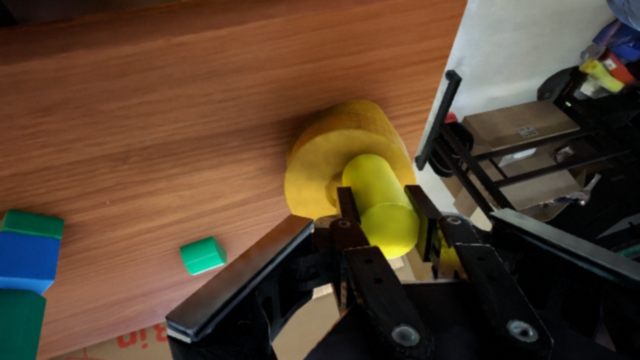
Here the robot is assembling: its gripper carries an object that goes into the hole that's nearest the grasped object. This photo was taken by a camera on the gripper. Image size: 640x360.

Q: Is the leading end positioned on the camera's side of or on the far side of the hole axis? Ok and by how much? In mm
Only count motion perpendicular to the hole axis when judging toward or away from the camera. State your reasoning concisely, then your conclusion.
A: Leading end at [366, 176], hole at [349, 191]
Gap along the axis ≈ 2.7 mm
Pushed straight in, it lands at [366, 174]
Its miss has a component of 15.7 px towards the camera
Scale that way ≈ 1.4 px/mm
Offset = 15.7 / 1.4 = 11.2 mm
=> Camera's side, 11.2 mm
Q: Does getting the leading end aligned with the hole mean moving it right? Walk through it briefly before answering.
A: Leading end at [366, 176], hole at [349, 191]
Gap along the axis ≈ 2.7 mm
Pushed straight in, it lands at [366, 174]
Its miss has a component of 18.6 px right
Scale that way ≈ 1.62 px/mm
Offset = 18.6 / 1.62 = 11.5 mm
=> No
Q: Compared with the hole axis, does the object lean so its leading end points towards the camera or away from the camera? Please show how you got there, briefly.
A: Leading end at [366, 176]
50 mm back along its center line: [382, 222]
If it were straight, that would be at [372, 228]
The difference has a component of 5.3 px towards the camera
At about 1.71 px/mm, that's 5.3 / 1.71 = 3.1 mm
Its tail end leans asin(3.1 / 50) = 4° that way, so its leading end points away from the camera
=> Away
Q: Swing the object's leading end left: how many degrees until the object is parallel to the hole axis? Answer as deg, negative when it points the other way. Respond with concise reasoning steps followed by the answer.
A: Leading end at [366, 176]
50 mm back along its center line: [382, 222]
If it were straight, that would be at [372, 228]
The difference has a component of 10.1 px right
At about 2.15 px/mm, that's 10.1 / 2.15 = 4.7 mm
Its tail end leans asin(4.7 / 50) = 5° that way, so its leading end points left
=> -5
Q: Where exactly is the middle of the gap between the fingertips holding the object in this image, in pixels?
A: [376, 203]
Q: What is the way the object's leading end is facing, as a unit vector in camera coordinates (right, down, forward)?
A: [-0.02, -0.43, 0.90]
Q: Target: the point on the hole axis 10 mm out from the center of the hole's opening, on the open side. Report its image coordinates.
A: [349, 200]
